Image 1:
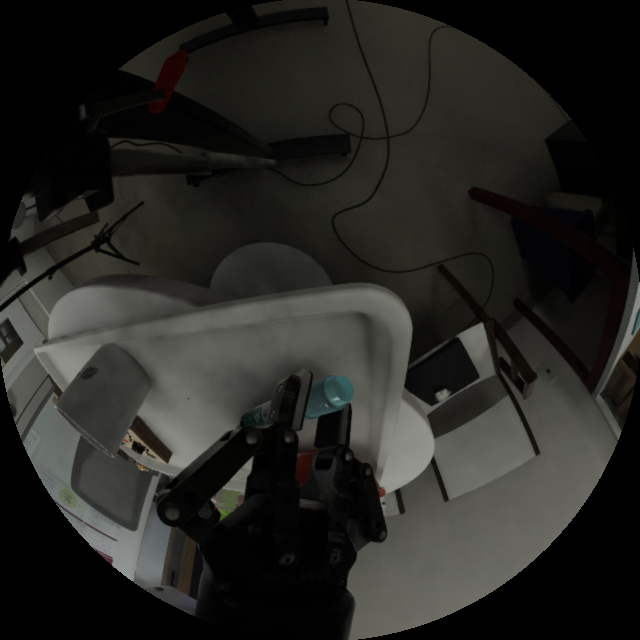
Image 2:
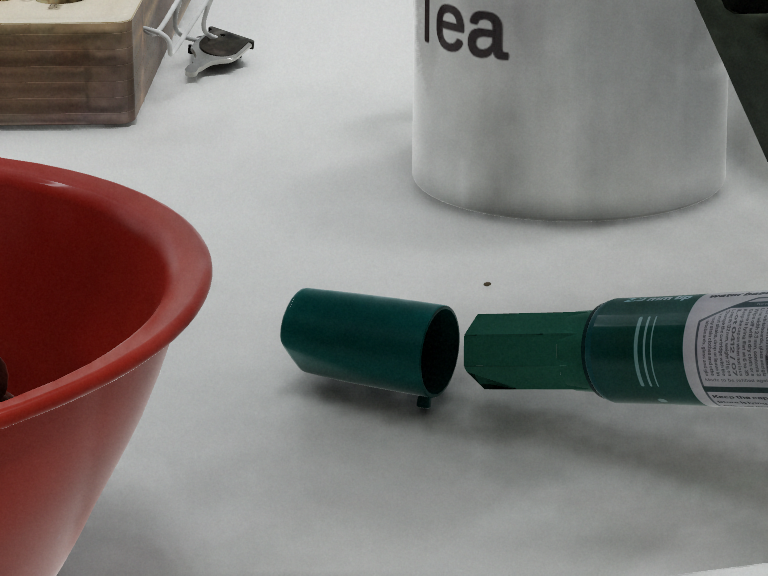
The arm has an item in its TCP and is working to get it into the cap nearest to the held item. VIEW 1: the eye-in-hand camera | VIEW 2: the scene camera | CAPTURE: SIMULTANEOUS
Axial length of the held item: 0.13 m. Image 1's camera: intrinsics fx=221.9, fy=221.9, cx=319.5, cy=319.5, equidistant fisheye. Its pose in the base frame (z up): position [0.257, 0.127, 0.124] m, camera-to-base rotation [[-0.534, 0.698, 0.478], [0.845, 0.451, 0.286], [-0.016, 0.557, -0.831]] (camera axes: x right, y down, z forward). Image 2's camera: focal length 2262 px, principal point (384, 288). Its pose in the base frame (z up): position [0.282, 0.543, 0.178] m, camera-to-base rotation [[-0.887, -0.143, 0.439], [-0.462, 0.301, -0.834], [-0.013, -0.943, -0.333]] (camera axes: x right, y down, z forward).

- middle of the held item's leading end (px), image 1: (247, 420)
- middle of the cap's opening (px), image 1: (248, 424)
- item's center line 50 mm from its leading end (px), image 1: (271, 413)
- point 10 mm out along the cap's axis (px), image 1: (251, 421)
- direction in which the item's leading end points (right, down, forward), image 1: [-0.65, 0.47, 0.60]
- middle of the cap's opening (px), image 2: (439, 351)
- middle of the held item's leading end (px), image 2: (486, 351)
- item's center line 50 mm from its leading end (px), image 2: (707, 349)
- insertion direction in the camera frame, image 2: [-0.89, -0.14, 0.44]
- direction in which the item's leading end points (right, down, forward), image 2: [-0.77, 0.03, 0.63]
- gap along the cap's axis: 8.4 mm
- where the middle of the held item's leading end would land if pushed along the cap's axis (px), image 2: (447, 345)
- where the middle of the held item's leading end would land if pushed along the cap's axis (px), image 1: (245, 423)
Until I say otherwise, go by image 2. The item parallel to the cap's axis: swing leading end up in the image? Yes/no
yes
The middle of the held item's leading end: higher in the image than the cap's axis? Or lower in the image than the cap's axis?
higher
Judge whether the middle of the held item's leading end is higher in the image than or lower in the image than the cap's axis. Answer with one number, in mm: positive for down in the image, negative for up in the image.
-1.5
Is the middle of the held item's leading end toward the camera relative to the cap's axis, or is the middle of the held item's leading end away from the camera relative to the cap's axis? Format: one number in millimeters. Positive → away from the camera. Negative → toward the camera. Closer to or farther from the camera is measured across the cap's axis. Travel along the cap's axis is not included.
3.3
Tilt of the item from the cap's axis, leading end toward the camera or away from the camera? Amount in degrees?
away, 14 degrees
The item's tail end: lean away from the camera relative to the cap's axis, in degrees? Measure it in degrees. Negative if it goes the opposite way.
-14
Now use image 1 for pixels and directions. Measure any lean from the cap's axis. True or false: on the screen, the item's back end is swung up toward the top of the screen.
False
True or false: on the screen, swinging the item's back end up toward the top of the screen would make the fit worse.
False
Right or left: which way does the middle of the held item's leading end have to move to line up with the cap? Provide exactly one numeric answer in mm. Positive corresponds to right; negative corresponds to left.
3.6
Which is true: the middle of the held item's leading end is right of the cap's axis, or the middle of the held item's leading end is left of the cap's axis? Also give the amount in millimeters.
left, 3.6 mm
